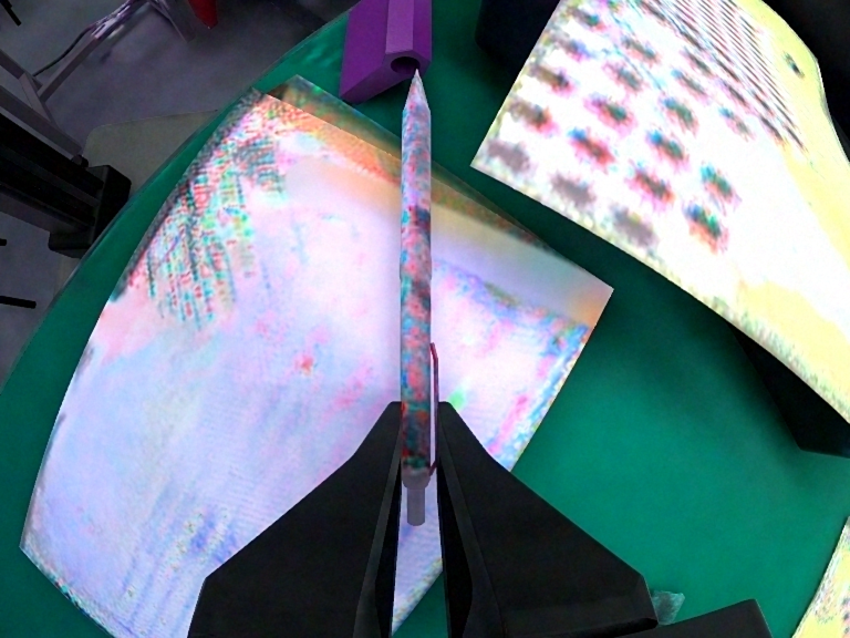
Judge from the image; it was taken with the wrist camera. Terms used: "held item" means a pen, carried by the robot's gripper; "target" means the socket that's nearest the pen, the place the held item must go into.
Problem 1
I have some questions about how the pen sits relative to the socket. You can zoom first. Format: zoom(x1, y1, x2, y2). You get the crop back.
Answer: zoom(340, 40, 460, 160)
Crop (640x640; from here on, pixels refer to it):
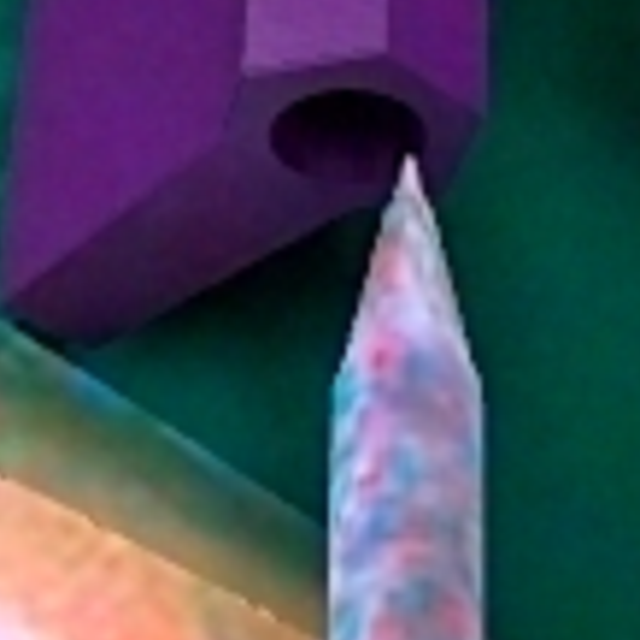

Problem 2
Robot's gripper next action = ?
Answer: Swing the pen's rear end 4 deg to the near side, pivoting on its leading end. Move the pen 3.6 mm left and 1.1 mm to the far side. Then push it straight in.

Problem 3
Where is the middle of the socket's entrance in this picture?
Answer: (348, 137)

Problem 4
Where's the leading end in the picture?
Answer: (409, 160)

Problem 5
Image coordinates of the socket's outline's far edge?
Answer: (348, 184)

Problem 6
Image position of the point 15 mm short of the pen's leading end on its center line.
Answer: (408, 374)

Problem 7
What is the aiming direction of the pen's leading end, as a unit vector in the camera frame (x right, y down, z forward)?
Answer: [0.00, -1.00, 0.03]

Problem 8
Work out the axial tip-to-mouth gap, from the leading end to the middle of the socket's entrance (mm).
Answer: 2.6 mm

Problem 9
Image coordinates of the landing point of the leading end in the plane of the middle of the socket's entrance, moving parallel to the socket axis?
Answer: (409, 127)

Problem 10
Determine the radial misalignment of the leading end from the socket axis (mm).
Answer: 3.8 mm
